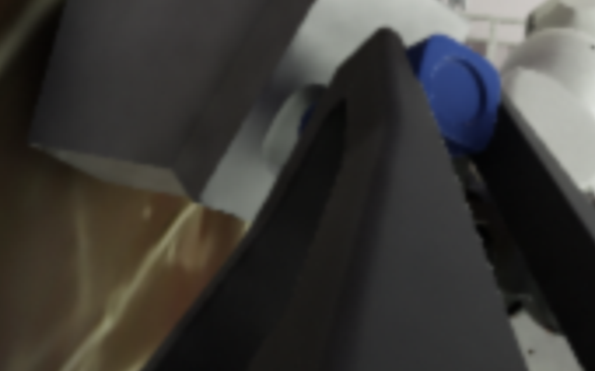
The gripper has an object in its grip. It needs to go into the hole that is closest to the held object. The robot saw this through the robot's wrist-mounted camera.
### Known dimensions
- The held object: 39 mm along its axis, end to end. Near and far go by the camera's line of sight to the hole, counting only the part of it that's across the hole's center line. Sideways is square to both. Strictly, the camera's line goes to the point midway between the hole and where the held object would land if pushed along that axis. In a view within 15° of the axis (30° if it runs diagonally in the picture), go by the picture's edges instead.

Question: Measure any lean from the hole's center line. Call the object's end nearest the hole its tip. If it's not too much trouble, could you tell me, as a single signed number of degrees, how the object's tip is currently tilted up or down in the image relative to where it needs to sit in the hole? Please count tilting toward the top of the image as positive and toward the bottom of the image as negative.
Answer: -25°

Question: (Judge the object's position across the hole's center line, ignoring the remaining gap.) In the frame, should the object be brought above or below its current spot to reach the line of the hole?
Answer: Below
